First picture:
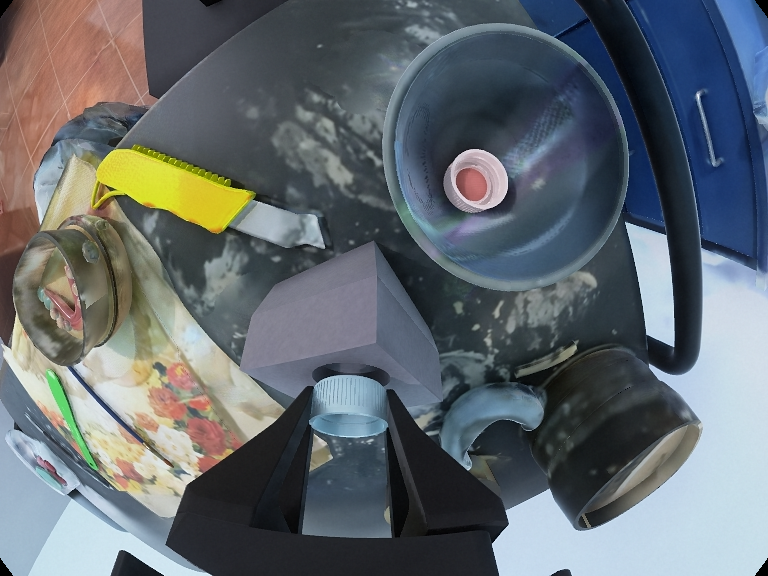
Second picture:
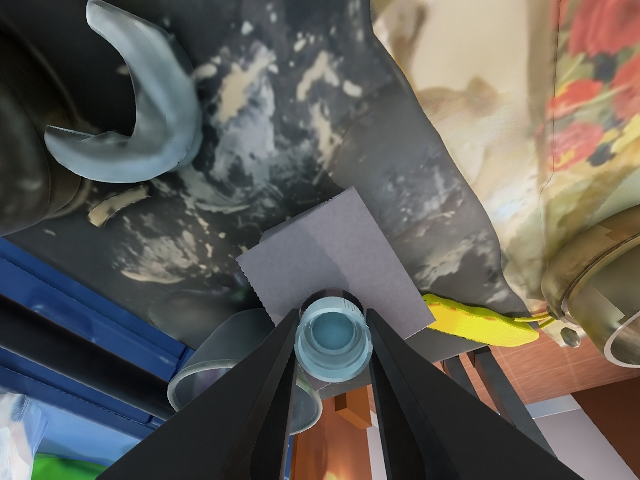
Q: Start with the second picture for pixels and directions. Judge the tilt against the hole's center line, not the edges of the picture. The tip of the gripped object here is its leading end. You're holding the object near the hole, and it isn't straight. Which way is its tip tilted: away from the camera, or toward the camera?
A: toward
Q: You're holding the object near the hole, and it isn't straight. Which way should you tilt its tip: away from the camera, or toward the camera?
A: away
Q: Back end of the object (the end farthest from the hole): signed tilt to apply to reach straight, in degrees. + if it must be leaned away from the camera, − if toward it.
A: -6°
